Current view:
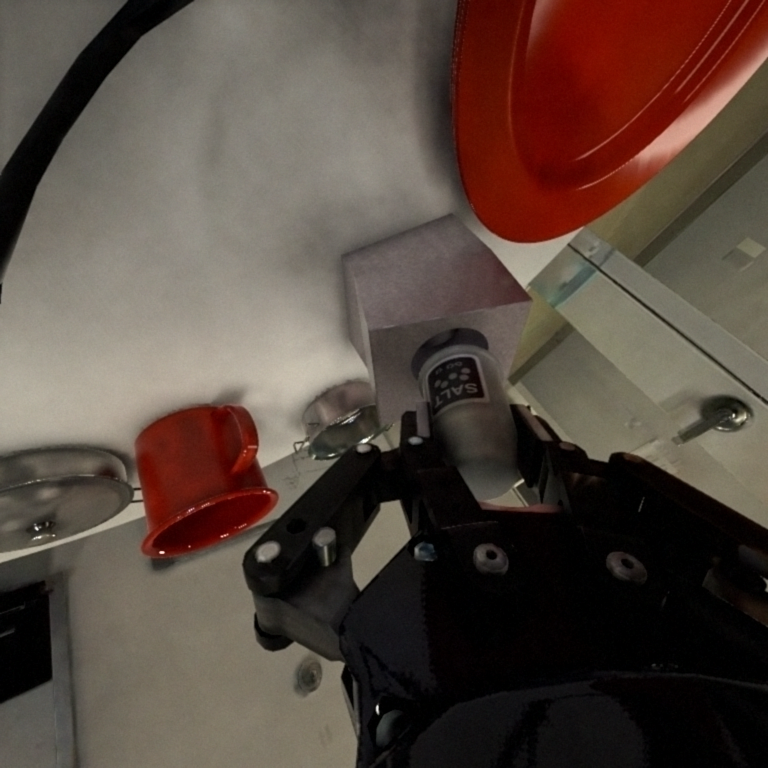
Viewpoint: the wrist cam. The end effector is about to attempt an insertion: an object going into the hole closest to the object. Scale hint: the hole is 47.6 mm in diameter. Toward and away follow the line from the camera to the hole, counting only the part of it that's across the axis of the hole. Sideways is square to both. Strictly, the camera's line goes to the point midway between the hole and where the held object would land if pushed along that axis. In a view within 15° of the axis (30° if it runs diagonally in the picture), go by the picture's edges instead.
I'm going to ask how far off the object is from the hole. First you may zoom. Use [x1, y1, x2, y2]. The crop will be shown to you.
[350, 280, 630, 560]
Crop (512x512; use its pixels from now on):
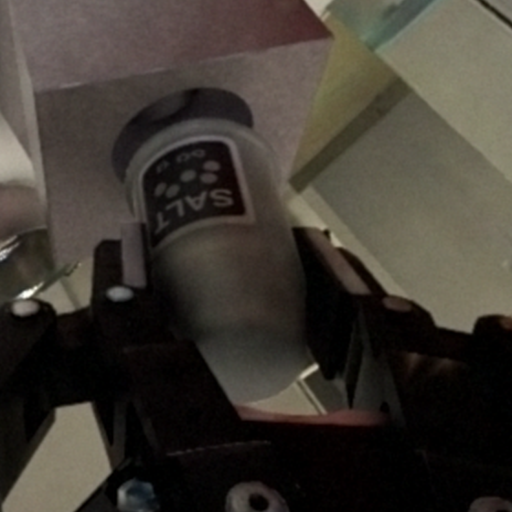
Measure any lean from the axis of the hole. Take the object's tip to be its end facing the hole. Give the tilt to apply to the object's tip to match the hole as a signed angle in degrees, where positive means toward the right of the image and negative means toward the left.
-7°
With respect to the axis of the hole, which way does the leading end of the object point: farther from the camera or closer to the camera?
Farther
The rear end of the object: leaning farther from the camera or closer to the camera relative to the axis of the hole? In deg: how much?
Closer, 18 deg
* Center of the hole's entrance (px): [182, 145]
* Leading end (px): [200, 182]
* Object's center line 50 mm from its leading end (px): [226, 300]
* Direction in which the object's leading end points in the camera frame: [0.06, -0.58, 0.81]
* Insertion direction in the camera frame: [-0.19, -0.74, 0.65]
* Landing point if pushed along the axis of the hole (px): [182, 144]
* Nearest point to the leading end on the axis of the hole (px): [200, 183]
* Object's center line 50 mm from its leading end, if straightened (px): [267, 325]
